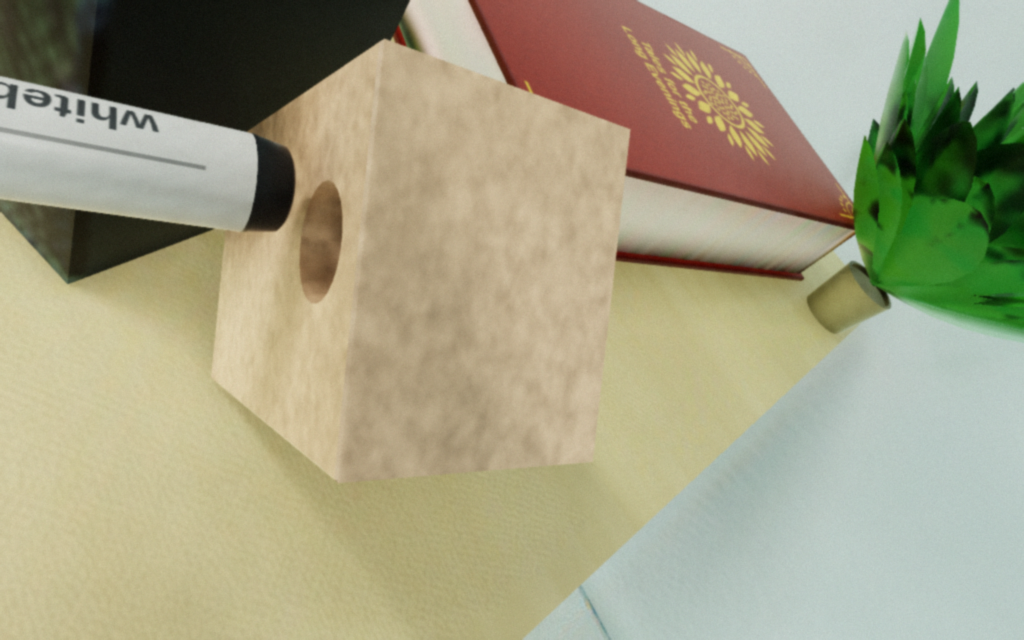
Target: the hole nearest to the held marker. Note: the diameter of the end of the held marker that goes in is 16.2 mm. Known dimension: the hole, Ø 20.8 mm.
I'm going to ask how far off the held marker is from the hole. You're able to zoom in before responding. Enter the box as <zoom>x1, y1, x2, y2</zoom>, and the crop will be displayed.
<zoom>0, 0, 500, 500</zoom>
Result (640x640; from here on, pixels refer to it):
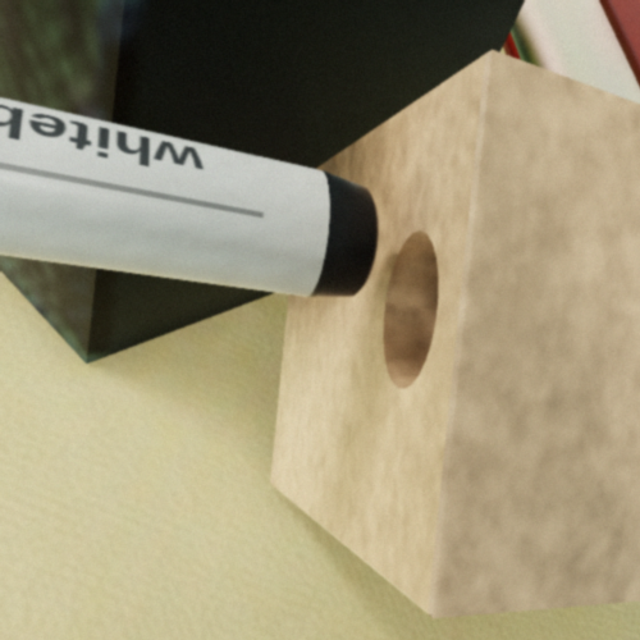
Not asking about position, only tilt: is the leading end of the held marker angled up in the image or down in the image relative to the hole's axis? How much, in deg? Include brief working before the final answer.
Leading end at [364, 243]
30 mm back along its center line: [89, 193]
If it were straight, that would be at [90, 190]
The difference has a component of 3.4 px down in the image
At about 9.1 px/mm, that's 3.4 / 9.1 = 0.4 mm
Its back end leans asin(0.4 / 30) = 1° that way, so its leading end points up in the image
Final answer: 1° up
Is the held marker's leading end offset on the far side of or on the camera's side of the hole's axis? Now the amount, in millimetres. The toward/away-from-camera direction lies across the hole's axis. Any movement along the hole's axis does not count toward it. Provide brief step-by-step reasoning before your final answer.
Leading end at [364, 243], hole at [408, 310]
Gap along the axis ≈ 5.0 mm
Pushed straight in, it lands at [401, 250]
Its miss has a component of 15.5 px away from the camera
Scale that way ≈ 2.39 px/mm
Offset = 15.5 / 2.39 = 6.5 mm
Final answer: 6.5 mm to the far side
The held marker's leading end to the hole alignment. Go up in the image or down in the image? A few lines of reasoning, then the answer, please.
Leading end at [364, 243], hole at [408, 310]
Gap along the axis ≈ 5.0 mm
Pushed straight in, it lands at [401, 250]
Its miss has a component of 57.6 px up in the image
Scale that way ≈ 7.47 px/mm
Offset = 57.6 / 7.47 = 7.7 mm
Final answer: Down
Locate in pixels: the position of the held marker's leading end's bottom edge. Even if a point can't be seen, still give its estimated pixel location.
[358, 298]
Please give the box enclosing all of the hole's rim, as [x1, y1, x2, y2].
[383, 230, 438, 389]
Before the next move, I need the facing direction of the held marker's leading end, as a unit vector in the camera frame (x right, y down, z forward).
[0.80, 0.06, 0.60]
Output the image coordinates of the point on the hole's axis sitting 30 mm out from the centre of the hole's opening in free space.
[138, 269]
